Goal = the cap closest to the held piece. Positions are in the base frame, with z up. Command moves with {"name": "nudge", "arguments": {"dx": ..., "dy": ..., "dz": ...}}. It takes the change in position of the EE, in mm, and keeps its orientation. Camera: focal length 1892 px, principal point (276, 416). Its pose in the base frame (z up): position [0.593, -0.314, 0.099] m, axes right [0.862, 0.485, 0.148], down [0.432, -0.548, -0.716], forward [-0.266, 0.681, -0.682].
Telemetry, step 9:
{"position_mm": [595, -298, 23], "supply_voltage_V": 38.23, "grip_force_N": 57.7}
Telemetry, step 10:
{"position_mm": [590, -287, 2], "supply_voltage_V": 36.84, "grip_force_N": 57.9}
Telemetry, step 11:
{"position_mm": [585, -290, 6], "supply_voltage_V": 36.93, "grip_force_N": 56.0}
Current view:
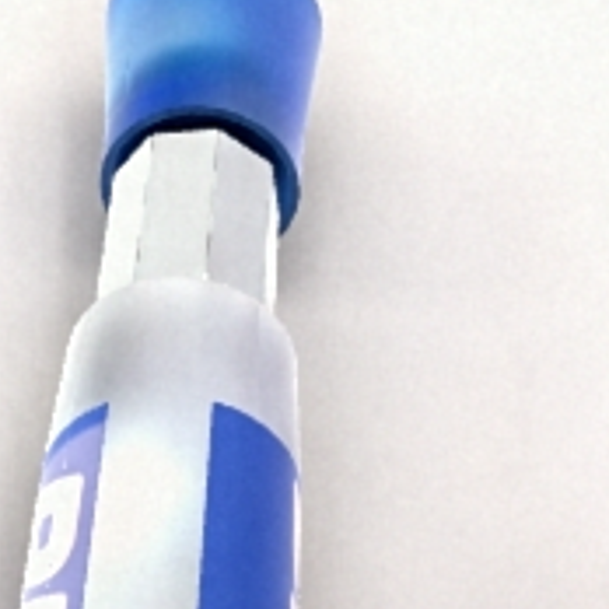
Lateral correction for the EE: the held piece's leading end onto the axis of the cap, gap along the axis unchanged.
{"name": "nudge", "arguments": {"dx": 0, "dy": 0, "dz": -2}}
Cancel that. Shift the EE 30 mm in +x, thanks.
{"name": "nudge", "arguments": {"dx": 30, "dy": 0, "dz": 0}}
